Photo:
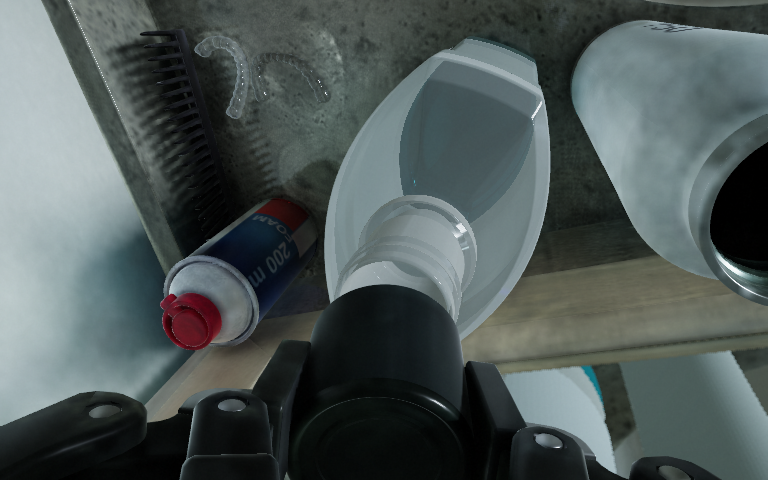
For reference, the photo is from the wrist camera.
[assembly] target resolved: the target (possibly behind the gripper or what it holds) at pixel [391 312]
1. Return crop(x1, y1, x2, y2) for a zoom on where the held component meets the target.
crop(140, 120, 500, 480)
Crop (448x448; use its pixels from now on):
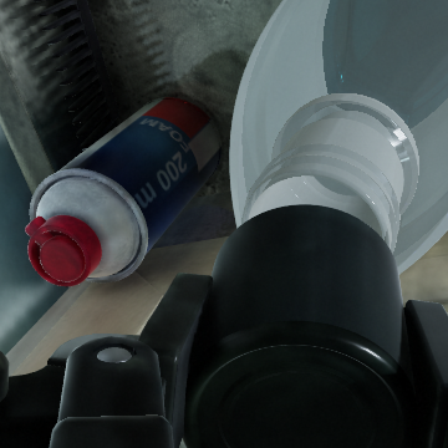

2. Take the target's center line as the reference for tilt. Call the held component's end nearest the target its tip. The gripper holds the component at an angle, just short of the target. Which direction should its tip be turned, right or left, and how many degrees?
Right, 10 degrees

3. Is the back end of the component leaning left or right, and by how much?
Right, 10°

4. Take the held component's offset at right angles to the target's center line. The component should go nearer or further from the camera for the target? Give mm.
Nearer, 7 mm.

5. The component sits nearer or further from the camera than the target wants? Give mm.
Further, 7 mm.

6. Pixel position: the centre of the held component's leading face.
(305, 284)

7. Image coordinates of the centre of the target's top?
(313, 239)

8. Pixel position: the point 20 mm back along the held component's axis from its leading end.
(301, 344)

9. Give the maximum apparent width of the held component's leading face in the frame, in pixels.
187

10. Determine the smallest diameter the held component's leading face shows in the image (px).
153

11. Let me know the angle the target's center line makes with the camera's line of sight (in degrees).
33

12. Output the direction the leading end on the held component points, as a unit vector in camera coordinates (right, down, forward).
[0.04, -0.41, 0.91]

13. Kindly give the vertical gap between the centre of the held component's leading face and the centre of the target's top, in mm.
6

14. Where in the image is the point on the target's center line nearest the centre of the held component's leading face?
(306, 254)

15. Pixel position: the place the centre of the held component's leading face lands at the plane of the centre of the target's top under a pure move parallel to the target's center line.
(311, 268)
